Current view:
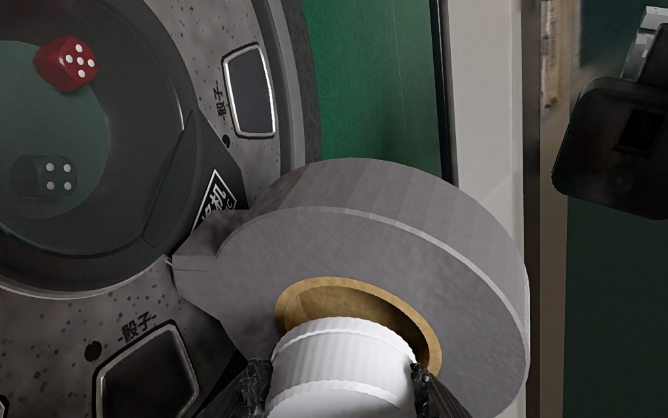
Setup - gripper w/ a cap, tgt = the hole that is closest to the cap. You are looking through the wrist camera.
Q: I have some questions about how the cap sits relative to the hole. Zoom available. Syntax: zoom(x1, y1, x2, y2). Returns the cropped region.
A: zoom(200, 128, 490, 418)
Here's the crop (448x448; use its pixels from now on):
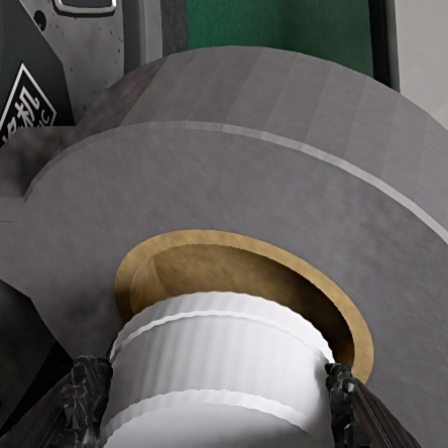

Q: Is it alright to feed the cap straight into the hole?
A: Not yet. Tilt the cap's tail end 14.1 degrees to the left and 5.8 degrees away from the viewer, pivoting on its leading end. Then push it straight in.

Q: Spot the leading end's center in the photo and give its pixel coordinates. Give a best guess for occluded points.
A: (222, 366)

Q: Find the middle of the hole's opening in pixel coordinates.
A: (237, 329)

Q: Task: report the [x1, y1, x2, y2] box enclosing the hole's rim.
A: [129, 244, 354, 403]

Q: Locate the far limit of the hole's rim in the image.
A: (215, 388)

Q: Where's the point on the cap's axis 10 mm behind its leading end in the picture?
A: (218, 432)

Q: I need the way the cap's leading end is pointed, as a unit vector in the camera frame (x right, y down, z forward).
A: [0.06, -0.56, 0.83]

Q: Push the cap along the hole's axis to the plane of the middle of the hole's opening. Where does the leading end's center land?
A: (235, 329)

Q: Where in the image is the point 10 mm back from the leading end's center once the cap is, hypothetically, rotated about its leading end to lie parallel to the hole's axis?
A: (198, 431)
